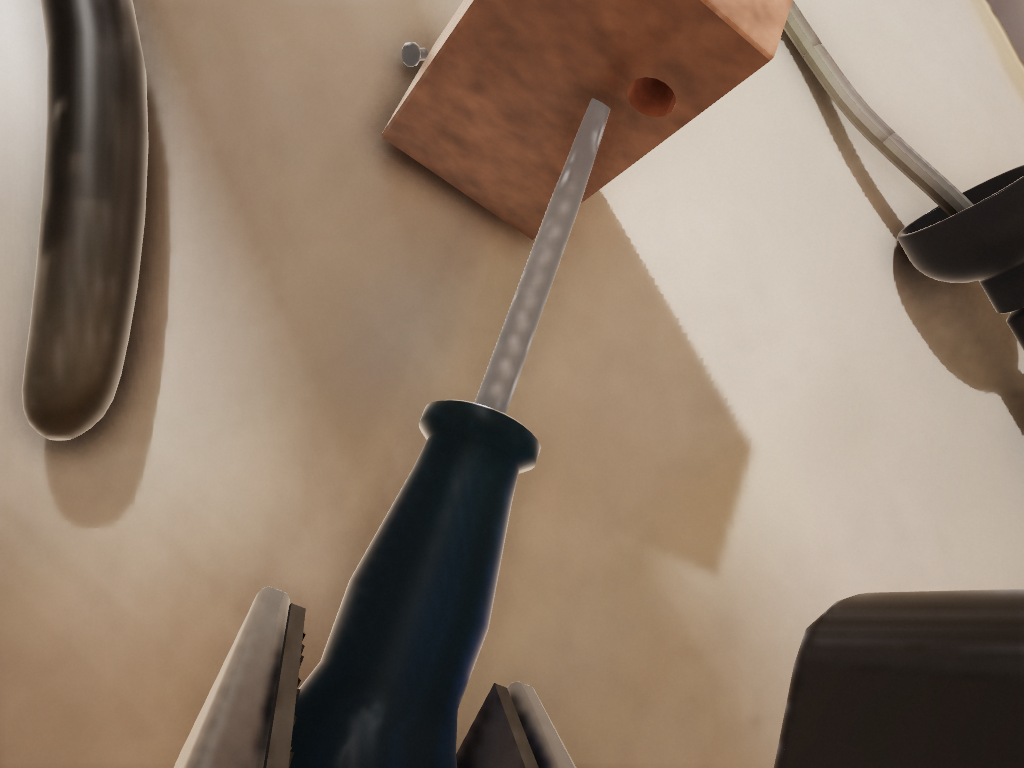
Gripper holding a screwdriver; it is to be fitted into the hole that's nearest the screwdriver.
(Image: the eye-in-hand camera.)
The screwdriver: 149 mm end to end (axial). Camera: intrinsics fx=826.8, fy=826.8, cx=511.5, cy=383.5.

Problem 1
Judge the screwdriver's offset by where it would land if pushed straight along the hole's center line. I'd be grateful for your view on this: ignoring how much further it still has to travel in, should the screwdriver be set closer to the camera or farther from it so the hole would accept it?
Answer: closer
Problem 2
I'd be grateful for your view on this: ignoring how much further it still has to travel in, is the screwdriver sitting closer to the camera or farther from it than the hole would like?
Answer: farther
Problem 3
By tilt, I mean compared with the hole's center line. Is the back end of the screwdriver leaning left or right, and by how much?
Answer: Right, 3°
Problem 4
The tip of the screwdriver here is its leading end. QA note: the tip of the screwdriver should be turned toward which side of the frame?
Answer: Right
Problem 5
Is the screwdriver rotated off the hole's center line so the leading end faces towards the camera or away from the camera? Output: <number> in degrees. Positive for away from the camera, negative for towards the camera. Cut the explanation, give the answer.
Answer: -1
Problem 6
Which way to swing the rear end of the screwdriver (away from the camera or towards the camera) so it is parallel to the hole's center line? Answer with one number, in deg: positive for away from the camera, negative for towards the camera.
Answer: -1
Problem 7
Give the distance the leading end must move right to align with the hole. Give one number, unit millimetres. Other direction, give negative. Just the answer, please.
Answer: 7.8
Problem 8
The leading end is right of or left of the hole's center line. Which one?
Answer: left
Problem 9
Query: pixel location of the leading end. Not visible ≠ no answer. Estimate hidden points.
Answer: (601, 103)
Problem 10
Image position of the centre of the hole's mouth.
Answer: (651, 97)
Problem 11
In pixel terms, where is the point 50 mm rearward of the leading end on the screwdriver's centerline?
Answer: (515, 337)
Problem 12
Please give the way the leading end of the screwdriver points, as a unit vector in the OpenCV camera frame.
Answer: [0.31, -0.87, 0.39]
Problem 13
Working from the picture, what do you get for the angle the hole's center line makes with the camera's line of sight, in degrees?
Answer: 45 deg
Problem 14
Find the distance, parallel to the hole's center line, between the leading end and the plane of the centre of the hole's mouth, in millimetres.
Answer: 2.2 mm
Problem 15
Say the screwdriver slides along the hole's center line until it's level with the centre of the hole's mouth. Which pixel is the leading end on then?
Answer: (604, 95)
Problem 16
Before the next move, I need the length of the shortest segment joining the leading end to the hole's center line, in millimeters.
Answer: 8.7 mm
